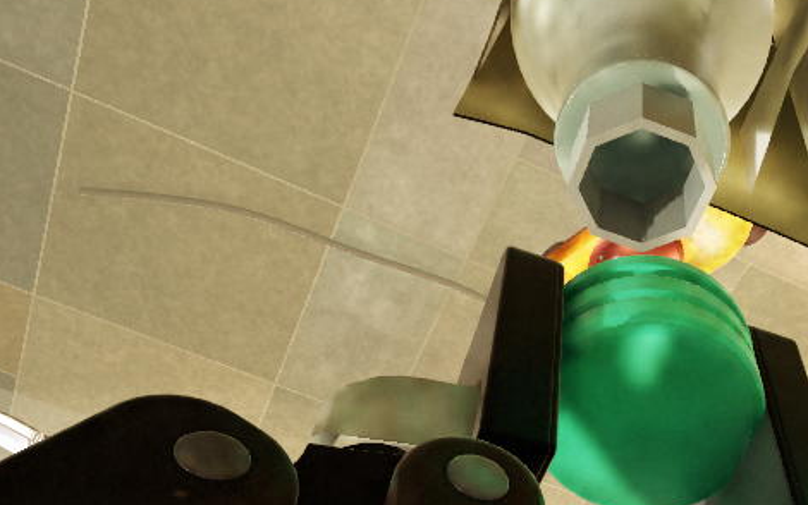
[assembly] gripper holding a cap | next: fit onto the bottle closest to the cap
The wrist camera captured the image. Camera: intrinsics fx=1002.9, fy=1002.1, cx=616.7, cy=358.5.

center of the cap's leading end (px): (641, 351)
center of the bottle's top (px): (641, 187)
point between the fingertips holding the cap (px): (619, 367)
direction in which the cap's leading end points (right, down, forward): [-0.02, -0.51, 0.86]
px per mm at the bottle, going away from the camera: 6.6
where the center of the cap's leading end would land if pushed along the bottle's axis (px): (641, 232)

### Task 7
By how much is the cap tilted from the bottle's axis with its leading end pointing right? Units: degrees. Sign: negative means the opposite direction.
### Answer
-2

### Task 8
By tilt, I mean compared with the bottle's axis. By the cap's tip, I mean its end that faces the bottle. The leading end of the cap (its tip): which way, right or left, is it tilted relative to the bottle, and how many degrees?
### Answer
Left, 2°

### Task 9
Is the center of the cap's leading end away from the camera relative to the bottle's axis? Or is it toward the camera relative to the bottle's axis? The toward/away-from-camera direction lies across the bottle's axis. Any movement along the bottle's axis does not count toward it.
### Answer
away

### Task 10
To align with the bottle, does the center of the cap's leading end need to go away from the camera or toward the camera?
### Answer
toward

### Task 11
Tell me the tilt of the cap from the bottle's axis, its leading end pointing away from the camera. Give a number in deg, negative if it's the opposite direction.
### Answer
+7

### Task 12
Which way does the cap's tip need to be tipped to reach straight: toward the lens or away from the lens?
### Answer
Toward the lens, by 7°.
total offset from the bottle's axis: 7.0 mm
